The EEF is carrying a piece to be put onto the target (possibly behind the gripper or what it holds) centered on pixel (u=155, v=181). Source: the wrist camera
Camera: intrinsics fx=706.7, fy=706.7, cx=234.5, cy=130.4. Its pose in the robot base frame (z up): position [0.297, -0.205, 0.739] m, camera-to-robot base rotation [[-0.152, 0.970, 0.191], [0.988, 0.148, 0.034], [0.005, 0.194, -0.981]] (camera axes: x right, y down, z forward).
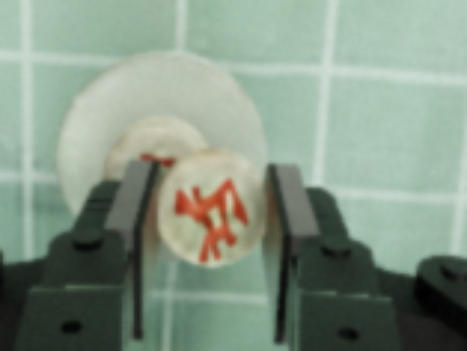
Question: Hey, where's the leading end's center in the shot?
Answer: (212, 200)
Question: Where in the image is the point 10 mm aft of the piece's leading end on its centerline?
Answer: (212, 212)
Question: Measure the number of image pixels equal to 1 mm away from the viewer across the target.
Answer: 4.2
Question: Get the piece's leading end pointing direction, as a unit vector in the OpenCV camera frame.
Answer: [-0.03, -0.16, 0.99]
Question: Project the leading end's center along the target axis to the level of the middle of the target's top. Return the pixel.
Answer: (212, 197)
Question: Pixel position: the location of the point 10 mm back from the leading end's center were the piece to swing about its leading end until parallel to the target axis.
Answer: (211, 214)
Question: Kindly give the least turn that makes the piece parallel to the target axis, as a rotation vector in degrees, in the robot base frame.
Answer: [1, 2, 0]
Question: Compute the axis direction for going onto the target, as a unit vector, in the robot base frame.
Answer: [0.00, 0.00, -1.00]
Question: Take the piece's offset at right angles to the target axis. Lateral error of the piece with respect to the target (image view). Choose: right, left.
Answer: Right
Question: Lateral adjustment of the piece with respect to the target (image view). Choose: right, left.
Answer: Left
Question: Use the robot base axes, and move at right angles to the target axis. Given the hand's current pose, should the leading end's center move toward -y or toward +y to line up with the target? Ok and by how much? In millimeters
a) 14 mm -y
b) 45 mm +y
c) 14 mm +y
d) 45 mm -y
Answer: a
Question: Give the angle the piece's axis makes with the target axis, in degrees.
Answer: 2
